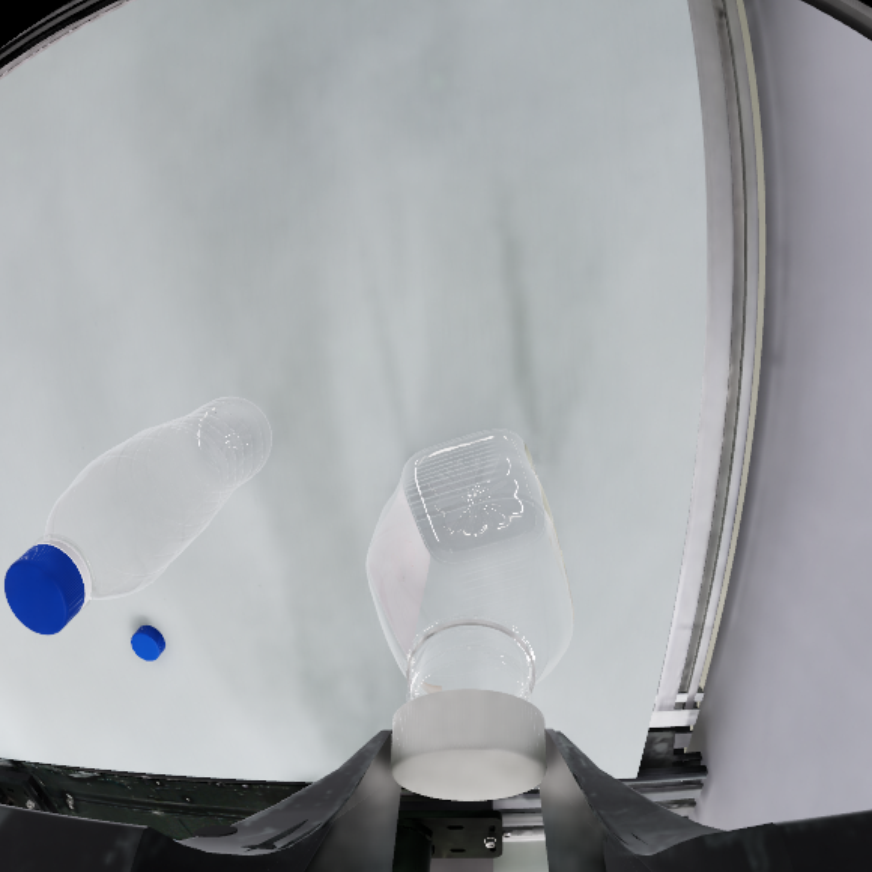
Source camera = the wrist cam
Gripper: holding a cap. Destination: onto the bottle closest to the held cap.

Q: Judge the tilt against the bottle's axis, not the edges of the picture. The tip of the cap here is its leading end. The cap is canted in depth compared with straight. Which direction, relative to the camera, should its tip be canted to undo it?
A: Away from the camera
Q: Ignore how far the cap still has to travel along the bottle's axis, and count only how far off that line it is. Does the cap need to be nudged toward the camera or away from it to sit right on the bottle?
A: Away from it
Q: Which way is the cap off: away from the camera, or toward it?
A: toward
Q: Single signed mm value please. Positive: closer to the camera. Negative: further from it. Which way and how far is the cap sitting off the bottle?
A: 4.7
